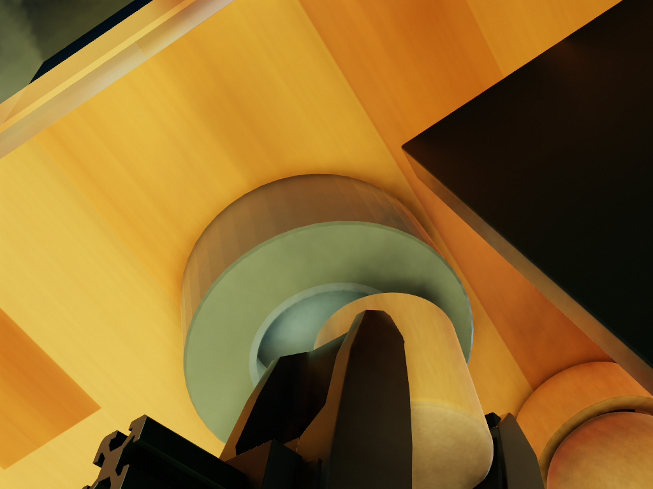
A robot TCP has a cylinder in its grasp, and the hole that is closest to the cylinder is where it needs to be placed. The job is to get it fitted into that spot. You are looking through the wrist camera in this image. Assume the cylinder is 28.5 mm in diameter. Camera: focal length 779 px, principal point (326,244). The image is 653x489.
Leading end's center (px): (385,351)
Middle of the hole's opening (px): (333,357)
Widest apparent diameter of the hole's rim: 154 px
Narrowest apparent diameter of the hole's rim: 126 px
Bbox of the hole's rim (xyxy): [256, 289, 407, 419]
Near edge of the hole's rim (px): (307,296)
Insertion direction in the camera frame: [-0.19, -0.42, 0.89]
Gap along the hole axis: 7.5 mm
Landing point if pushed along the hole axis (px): (375,331)

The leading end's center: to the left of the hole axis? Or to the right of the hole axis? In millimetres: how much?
Right, 10.1 mm

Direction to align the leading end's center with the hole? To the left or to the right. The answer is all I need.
Left

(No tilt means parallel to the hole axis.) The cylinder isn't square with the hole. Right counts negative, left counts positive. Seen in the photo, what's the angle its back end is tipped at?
8.3°

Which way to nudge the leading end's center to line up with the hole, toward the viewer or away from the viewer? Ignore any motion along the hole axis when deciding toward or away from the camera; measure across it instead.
Away

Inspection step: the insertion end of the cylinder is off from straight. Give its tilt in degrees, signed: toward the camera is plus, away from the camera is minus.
4.0°
